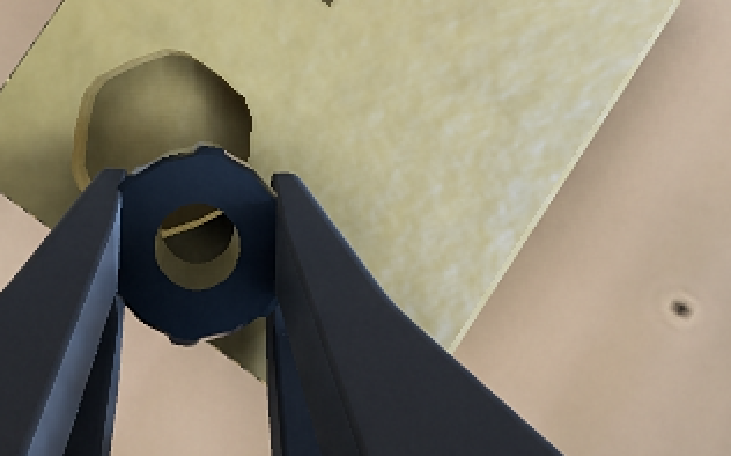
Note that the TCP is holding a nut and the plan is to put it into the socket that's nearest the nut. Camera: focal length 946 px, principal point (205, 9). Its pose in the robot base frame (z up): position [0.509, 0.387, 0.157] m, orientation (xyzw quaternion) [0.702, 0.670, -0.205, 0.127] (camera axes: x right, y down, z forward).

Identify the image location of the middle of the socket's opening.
(161, 142)

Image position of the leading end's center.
(197, 225)

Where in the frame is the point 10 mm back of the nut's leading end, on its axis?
(197, 238)

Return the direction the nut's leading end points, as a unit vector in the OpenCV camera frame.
[-0.01, 0.08, 1.00]

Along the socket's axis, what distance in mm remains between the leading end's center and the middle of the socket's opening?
Can't tell exactly when looking along the axis: about 0 to 9 mm. A look from the side would settle it.

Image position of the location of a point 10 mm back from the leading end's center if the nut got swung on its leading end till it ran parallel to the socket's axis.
(191, 235)

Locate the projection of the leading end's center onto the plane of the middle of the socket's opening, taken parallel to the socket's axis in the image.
(198, 224)

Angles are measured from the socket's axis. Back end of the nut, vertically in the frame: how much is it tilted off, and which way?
2°, down

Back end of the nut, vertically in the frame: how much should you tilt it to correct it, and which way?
2°, up

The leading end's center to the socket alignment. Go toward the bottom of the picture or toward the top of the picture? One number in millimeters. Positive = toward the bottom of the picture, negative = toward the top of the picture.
-10

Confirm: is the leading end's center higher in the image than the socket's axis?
No

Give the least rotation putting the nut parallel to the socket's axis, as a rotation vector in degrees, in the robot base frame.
[4, -2, 1]

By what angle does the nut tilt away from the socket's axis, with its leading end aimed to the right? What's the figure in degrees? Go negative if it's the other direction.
-4

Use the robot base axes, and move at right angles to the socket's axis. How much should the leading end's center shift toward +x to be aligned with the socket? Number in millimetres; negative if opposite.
-10

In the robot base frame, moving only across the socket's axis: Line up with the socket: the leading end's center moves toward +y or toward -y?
-y

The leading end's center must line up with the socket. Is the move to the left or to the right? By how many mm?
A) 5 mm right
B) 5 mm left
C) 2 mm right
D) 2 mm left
B
